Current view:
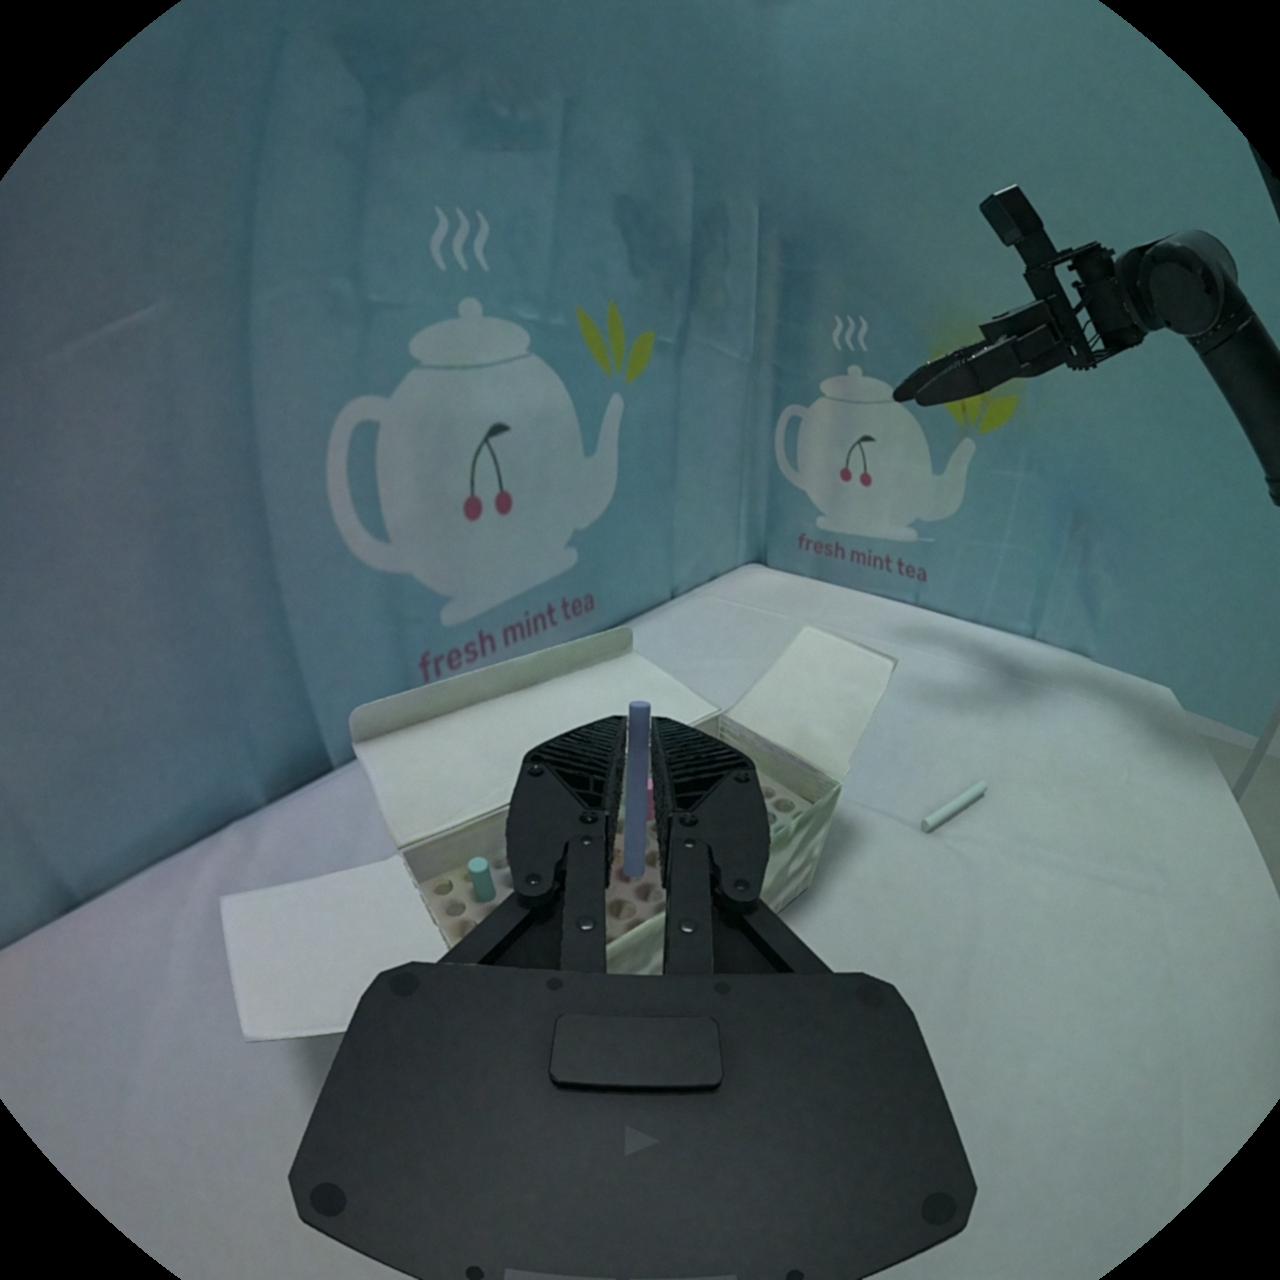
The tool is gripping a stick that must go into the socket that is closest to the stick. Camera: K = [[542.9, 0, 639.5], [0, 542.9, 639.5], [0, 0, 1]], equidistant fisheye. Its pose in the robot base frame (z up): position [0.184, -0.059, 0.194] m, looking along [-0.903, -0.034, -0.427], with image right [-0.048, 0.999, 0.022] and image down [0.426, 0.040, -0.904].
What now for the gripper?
Tilt the stick's top 17° toward the viewer, pivoting on its bottom. Then push it straight in.
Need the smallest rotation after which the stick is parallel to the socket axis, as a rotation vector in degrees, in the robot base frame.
[0, 17, 0]
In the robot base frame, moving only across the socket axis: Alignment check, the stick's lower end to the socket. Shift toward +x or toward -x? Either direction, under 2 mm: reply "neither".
neither
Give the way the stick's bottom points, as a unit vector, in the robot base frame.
[0.29, 0.00, -0.96]
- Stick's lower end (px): (633, 871)
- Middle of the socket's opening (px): (633, 874)
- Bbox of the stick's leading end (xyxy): [623, 866, 644, 877]
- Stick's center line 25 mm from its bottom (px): (635, 817)
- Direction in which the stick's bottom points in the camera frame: [-0.03, 0.99, 0.14]
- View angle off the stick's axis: 57°
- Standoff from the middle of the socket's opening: 2.4 mm
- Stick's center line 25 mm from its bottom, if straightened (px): (634, 828)
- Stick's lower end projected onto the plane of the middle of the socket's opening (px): (633, 875)
